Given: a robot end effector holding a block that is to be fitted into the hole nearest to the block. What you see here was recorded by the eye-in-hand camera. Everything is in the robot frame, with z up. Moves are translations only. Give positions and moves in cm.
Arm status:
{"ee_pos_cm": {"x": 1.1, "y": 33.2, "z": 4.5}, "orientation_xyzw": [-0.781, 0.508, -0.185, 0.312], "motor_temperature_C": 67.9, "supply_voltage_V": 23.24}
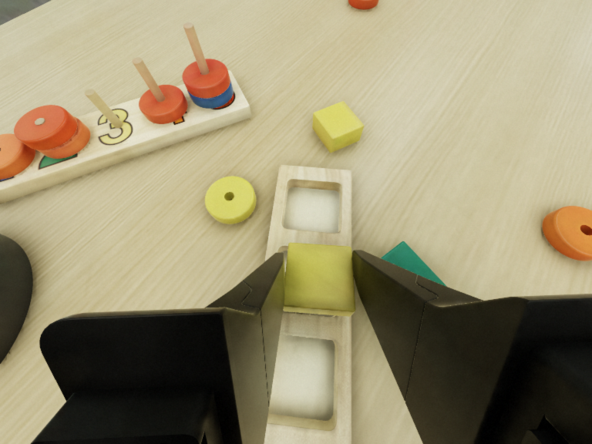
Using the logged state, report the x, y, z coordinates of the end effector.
{"x": 1.1, "y": 33.2, "z": 4.5}

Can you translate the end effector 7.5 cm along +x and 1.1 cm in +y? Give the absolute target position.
{"x": 8.6, "y": 34.3, "z": 4.5}
